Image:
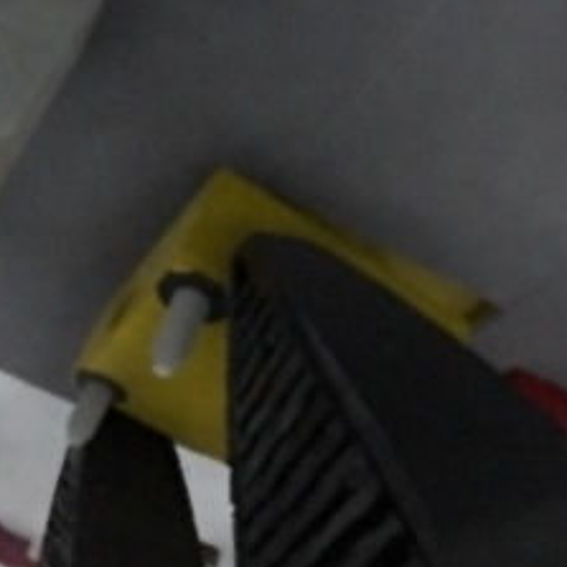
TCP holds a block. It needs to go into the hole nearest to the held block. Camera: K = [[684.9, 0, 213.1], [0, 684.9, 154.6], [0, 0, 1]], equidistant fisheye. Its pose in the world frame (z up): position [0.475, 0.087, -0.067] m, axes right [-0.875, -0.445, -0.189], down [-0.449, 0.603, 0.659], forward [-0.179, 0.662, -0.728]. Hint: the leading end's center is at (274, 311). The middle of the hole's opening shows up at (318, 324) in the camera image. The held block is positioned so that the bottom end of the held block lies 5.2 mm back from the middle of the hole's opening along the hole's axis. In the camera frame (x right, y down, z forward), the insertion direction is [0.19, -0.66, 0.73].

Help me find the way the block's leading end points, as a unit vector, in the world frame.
[-0.12, -0.03, -0.99]
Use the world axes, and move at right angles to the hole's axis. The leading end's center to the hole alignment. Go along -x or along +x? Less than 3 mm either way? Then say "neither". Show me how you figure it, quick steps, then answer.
Move right ≈ 8.0 mm, along [-0.88, -0.47, 0.00]
Move to the far side ≈ 9.6 mm, along [-0.47, 0.88, 0.00]
x: 8.0 × -0.88 + 9.6 × -0.47 = -11.6 mm
Final answer: -x
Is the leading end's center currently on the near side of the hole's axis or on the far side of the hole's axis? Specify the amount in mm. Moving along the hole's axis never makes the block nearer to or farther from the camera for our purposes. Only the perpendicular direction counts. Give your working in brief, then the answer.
Leading end at (274, 311), hole at (318, 324)
Gap along the axis ≈ 5.2 mm
Pushed straight in, it lands at (278, 287)
Its miss has a component of 31.6 px to the near side
Scale that way ≈ 3.28 px/mm
Offset = 31.6 / 3.28 = 9.6 mm
Final answer: Near side, 9.6 mm
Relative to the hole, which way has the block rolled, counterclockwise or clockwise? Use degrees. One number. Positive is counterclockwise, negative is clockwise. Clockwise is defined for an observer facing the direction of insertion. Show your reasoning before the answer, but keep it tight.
Across its leading end, its midline runs from (157, 241) to (379, 372)
Matched to the hole, that would run from (156, 242) to (380, 371)
So it's rolled about 1° clockwise
Final answer: -1
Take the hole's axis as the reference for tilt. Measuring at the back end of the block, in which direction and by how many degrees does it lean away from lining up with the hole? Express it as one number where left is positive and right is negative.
+7°
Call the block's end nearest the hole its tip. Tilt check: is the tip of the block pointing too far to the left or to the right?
right
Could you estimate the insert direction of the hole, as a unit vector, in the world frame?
[0.00, 0.00, -1.00]
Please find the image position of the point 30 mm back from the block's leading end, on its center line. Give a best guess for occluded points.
(220, 469)
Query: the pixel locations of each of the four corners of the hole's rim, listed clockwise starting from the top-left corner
(273, 193), (505, 311), (347, 410), (150, 328)
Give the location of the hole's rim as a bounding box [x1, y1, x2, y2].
[150, 193, 505, 410]
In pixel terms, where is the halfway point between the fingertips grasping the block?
(183, 295)
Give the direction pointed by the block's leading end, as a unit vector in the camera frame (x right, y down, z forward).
[0.30, -0.62, 0.73]
